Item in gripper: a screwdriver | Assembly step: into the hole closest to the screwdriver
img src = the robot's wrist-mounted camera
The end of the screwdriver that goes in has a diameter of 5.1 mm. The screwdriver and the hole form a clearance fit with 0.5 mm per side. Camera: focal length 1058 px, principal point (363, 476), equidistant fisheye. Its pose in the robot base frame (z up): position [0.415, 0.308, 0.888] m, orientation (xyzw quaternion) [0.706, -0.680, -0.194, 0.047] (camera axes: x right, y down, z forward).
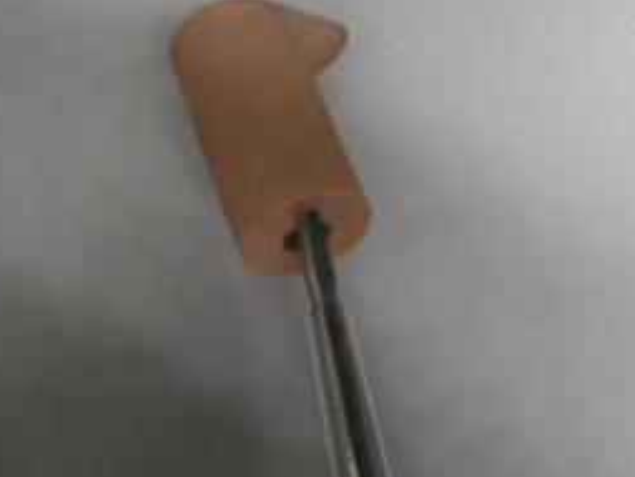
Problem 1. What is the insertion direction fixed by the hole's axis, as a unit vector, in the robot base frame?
[0.74, 0.45, -0.50]
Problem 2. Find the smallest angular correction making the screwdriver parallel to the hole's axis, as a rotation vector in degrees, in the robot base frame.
[7, -7, 4]
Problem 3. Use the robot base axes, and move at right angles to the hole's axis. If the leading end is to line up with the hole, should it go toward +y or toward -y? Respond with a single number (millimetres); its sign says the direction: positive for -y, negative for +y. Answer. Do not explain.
-1.1
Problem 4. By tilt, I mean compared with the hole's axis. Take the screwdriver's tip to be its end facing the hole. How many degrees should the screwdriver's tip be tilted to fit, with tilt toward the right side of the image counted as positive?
-7°
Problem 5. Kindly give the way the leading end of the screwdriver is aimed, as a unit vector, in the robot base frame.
[0.70, 0.33, -0.63]
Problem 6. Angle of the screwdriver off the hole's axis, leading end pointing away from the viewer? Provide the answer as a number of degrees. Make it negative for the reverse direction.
8
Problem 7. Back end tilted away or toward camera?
toward
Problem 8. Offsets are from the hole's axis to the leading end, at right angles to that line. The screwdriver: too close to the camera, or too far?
Too close
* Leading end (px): (306, 213)
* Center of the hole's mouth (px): (306, 236)
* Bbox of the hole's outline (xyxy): [282, 221, 331, 251]
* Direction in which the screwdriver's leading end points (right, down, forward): [-0.19, -0.89, 0.41]
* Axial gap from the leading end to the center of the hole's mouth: 1.5 mm
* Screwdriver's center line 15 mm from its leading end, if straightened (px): (350, 324)
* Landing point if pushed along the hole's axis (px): (301, 202)
